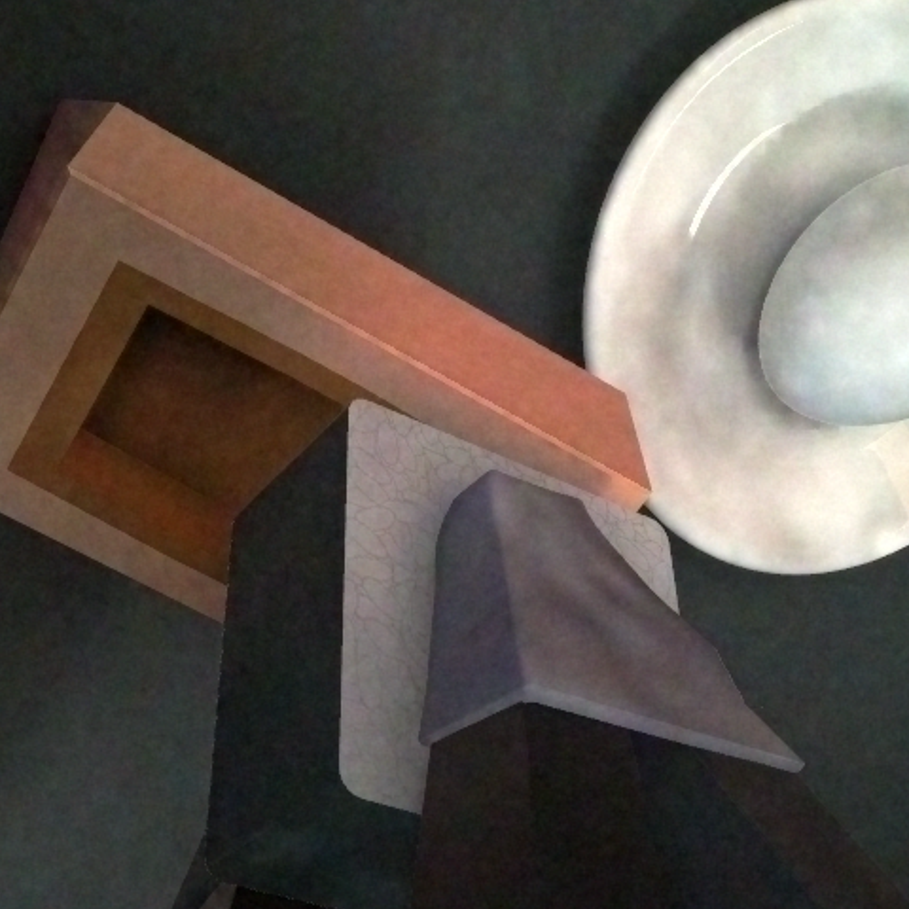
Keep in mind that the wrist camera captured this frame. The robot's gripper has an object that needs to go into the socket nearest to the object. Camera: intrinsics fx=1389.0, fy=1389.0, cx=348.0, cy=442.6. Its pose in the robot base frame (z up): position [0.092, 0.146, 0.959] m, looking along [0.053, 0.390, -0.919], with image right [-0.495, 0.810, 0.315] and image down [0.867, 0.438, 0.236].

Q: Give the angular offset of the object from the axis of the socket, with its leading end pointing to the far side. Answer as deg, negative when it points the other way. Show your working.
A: Leading end at [451, 515]
10 mm back along its center line: [453, 604]
If it were straight, that would be at [452, 572]
The difference has a component of 37.1 px to the far side
At about 9.04 px/mm, that's 37.1 / 9.04 = 4.1 mm
Its tail end leans asin(4.1 / 10) = 24° that way, so its leading end points to the near side
Answer: -24
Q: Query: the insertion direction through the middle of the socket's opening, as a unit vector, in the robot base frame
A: [-0.39, 0.18, -0.90]
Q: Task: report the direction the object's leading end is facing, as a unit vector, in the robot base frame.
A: [-0.67, -0.10, -0.74]
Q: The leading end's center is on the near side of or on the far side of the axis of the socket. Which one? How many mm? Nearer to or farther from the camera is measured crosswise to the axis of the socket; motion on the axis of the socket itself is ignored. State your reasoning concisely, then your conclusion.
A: Leading end at [451, 515], socket at [263, 476]
Gap along the axis ≈ 9.0 mm
Pushed straight in, it lands at [450, 470]
Its miss has a component of 24.8 px to the near side
Scale that way ≈ 8.37 px/mm
Offset = 24.8 / 8.37 = 3.0 mm
Answer: 3.0 mm to the near side
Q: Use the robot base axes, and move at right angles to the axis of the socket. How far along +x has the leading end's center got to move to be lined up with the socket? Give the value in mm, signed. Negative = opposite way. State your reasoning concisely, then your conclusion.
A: Move right ≈ -19.2 mm, along [-0.41, 0.85, 0.34]
Move to the far side ≈ 3.0 mm, along [0.83, 0.50, -0.26]
x: -19.2 × -0.41 + 3.0 × 0.83 = 10.4 mm
Answer: 10.4
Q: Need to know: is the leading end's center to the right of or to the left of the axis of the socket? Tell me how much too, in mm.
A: 19.2 mm right
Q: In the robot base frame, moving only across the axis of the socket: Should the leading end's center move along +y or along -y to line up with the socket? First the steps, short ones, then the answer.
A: Move right ≈ -19.2 mm, along [-0.41, 0.85, 0.34]
Move to the far side ≈ 3.0 mm, along [0.83, 0.50, -0.26]
y: -19.2 × 0.85 + 3.0 × 0.5 = -14.8 mm
Answer: -y
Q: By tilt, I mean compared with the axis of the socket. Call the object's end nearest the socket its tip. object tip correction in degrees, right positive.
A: 4
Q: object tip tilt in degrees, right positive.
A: -4
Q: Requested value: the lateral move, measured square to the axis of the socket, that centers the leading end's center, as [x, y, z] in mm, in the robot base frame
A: [10.2, -14.8, -7.4]
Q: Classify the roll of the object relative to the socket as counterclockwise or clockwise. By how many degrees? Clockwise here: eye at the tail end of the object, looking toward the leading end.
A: 3° clockwise
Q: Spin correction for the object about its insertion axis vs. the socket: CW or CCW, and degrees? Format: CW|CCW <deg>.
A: CCW 3
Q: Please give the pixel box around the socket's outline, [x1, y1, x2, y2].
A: [53, 300, 477, 632]
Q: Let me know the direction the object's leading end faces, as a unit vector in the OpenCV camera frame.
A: [0.02, -0.80, 0.61]
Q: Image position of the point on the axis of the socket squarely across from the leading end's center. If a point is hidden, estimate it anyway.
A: [254, 521]
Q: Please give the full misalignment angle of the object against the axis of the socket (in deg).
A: 25
